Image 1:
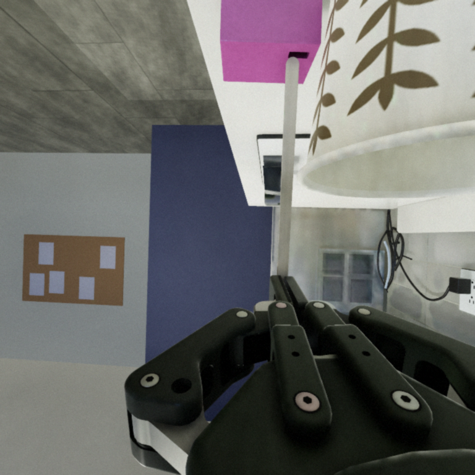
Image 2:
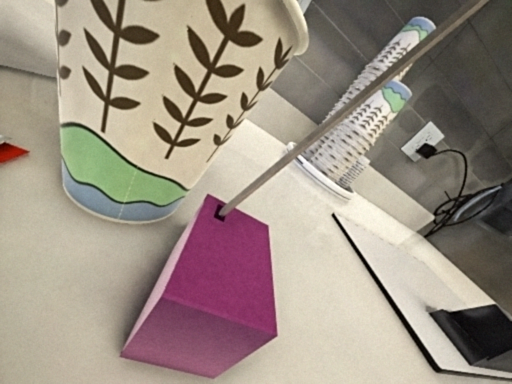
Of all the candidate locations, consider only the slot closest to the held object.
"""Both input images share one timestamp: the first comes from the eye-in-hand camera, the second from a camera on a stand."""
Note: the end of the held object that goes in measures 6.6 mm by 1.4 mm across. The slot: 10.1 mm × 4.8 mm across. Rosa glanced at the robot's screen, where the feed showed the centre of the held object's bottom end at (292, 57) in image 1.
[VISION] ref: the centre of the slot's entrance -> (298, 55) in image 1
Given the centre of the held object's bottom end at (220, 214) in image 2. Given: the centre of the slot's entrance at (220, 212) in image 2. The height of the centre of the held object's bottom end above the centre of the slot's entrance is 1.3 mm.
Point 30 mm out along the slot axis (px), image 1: (296, 114)
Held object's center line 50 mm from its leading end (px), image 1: (287, 159)
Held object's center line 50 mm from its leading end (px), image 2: (322, 129)
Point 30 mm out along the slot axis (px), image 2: (259, 157)
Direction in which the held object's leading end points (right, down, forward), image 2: [-0.74, 0.60, 0.32]
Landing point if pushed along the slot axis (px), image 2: (218, 216)
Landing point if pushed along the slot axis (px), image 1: (292, 54)

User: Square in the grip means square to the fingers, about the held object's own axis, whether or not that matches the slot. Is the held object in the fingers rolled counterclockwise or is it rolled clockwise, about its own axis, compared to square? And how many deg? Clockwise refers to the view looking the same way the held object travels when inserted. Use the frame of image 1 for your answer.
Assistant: Clockwise, 1 degree

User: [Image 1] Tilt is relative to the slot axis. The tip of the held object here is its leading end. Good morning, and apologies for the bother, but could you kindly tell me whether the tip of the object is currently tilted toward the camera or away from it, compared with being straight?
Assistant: Toward

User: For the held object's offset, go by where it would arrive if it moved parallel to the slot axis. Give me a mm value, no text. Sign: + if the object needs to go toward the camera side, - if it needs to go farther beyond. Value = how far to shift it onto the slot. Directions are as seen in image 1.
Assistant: -0.9

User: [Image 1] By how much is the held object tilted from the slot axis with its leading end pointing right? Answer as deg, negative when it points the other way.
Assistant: 1

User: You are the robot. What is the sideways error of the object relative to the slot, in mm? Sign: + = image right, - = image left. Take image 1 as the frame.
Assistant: -2.8 mm
